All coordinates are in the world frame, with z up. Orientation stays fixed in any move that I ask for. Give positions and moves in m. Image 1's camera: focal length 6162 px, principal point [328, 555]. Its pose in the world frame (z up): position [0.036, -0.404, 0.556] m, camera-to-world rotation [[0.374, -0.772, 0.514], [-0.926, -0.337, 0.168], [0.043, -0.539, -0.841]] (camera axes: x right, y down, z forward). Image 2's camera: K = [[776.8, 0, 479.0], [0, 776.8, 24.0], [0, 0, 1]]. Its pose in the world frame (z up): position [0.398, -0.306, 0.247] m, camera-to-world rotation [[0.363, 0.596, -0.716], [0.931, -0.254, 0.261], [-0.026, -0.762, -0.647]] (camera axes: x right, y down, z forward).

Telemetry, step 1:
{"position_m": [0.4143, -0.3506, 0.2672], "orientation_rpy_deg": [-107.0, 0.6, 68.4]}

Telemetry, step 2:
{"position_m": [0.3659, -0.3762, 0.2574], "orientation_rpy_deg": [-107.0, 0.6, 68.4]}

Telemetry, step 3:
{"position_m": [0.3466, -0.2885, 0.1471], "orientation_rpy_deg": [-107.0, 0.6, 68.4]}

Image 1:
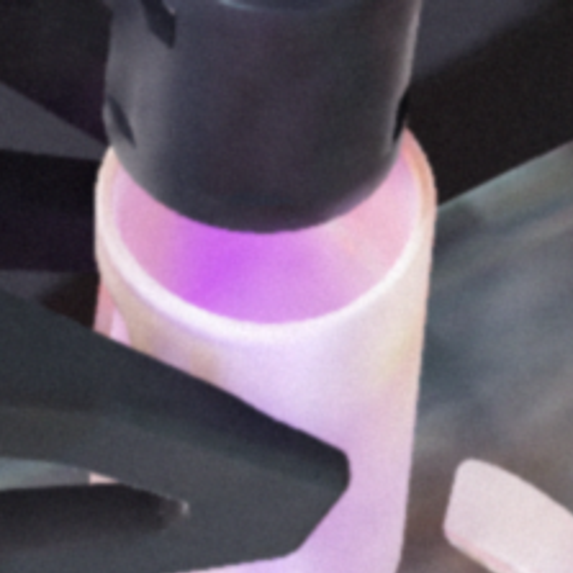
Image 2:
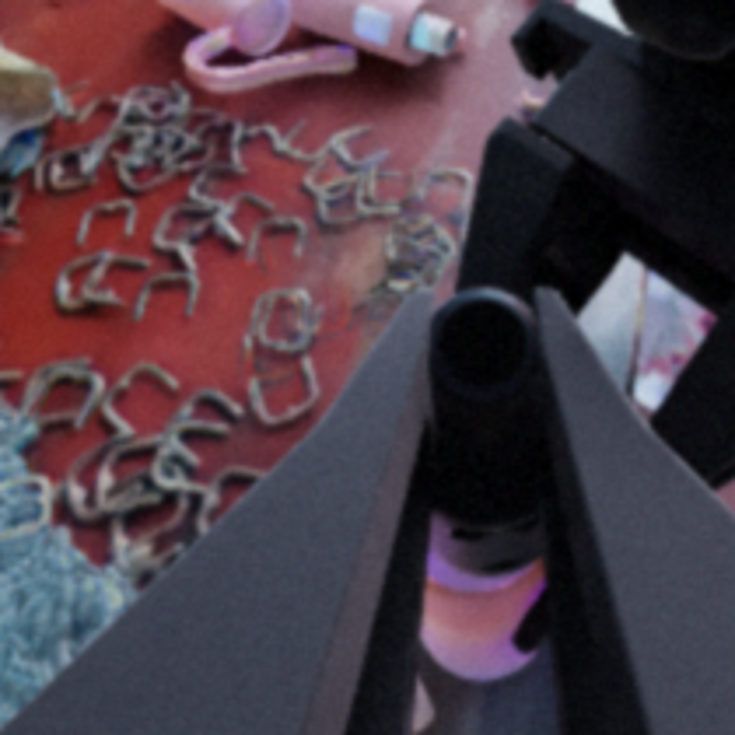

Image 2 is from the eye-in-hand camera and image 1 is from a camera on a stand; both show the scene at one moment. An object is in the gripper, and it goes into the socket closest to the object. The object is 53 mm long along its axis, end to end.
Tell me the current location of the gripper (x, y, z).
[0.3466, -0.2885, 0.1471]
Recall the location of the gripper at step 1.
[0.4143, -0.3506, 0.2672]
